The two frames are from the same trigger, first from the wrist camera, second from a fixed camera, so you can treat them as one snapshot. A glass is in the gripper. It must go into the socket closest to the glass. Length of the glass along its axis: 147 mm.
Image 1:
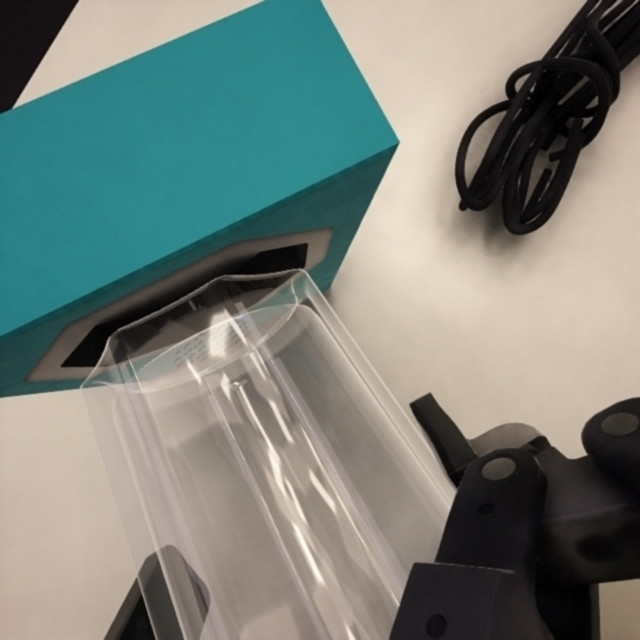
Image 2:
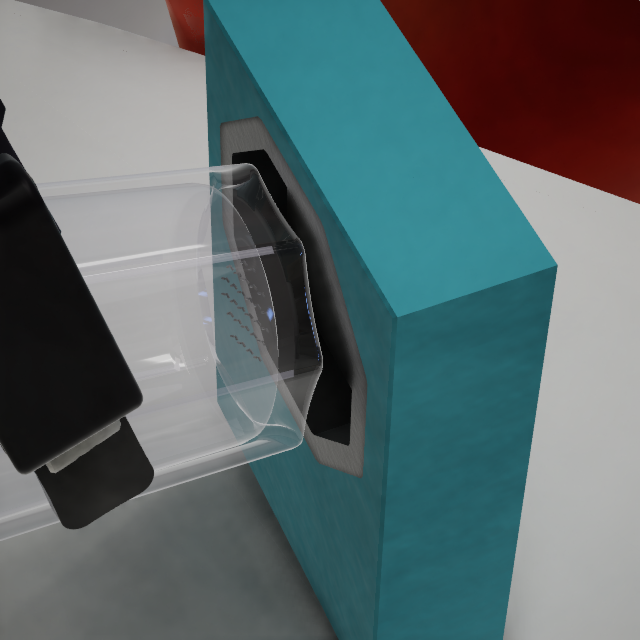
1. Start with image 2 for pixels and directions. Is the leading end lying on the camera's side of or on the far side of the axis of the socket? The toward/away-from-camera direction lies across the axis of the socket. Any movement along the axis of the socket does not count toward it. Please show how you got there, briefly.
Image 2: leading end at x=255, y=305, socket at x=289, y=297
Image 1: leading end at x=208, y=336, socket at x=199, y=310
Let g be the gap along the axis, d the offset away from image 2's camera, and s the offset downward in image 2
s ≈ -0.6 mm
In image 2 it looks 8.0 mm out along the axis: 0.97 g + 0.26 d = 8.0
In image 1 it looks -1.3 mm across the axis (right is positive): -0.51 d + 0.86 s = -1.3
Solving: g = 7.8 mm, d = 1.5 mm
=> far side
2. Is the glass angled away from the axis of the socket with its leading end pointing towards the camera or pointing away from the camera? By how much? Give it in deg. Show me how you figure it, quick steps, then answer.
If it were straight, the glass would be seen about 76° from end-on
It's seen about 67° from end-on
Its rear end leans 76 - 67 = 9° towards the camera, so its leading end points away from the camera
=> away, 9°
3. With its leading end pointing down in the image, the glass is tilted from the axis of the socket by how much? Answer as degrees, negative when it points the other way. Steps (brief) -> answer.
Leading end at x=255, y=305
30 mm back along its center line: x=135, y=329
If it were straight, that would be at x=133, y=344
The difference has a component of 13.4 px up in the image
At about 4.42 px/mm, that's 13.4 / 4.42 = 3.0 mm
Its rear end leans asin(3.0 / 30) = 6° that way, so its leading end points down in the image
=> 6
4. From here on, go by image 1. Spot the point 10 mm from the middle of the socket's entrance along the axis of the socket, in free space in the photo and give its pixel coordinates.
x=215, y=340
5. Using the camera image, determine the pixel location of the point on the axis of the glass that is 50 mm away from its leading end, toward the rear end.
x=289, y=497
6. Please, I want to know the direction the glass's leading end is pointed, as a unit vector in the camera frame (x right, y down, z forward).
[-0.49, -0.84, 0.25]
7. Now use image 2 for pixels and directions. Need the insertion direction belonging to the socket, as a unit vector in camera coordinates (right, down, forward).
[0.92, -0.30, 0.27]
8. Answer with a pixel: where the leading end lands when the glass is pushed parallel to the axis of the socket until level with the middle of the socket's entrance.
x=287, y=295
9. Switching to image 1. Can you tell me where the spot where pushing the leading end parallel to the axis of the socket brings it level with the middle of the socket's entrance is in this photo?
x=196, y=312
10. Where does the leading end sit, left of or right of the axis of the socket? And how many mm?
left, 1.3 mm
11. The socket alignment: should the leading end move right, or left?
right
